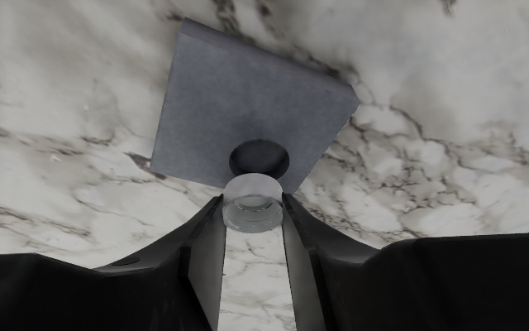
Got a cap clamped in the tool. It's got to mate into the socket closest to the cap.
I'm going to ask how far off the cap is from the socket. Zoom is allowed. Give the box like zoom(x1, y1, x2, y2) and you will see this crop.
zoom(190, 120, 320, 250)
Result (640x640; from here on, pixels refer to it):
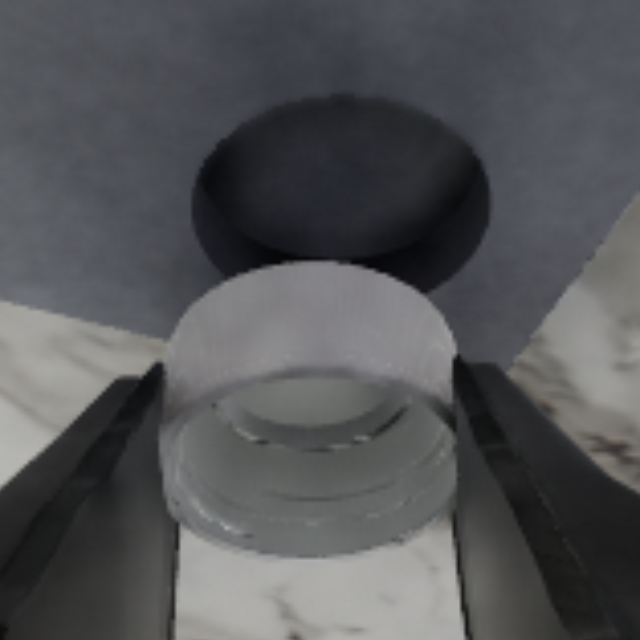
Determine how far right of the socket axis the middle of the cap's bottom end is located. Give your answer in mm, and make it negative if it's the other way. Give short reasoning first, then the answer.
Leading end at (311, 357), socket at (341, 213)
Gap along the axis ≈ 13.4 mm
Pushed straight in, it lands at (309, 265)
Its miss has a component of 33.2 px left
Scale that way ≈ 9.23 px/mm
Offset = 33.2 / 9.23 = 3.6 mm
Answer: -3.6
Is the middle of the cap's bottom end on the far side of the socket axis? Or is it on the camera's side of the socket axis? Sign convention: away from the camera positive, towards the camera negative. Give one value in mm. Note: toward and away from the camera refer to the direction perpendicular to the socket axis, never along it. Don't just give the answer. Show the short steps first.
Leading end at (311, 357), socket at (341, 213)
Gap along the axis ≈ 13.4 mm
Pushed straight in, it lands at (309, 265)
Its miss has a component of 51.3 px away from the camera
Scale that way ≈ 6.6 px/mm
Offset = 51.3 / 6.6 = 7.8 mm
Answer: 7.8
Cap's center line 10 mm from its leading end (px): (313, 433)
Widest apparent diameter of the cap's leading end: 288 px
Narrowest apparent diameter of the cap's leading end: 191 px
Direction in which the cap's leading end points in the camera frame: [-0.05, -0.68, 0.73]
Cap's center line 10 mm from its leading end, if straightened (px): (312, 434)
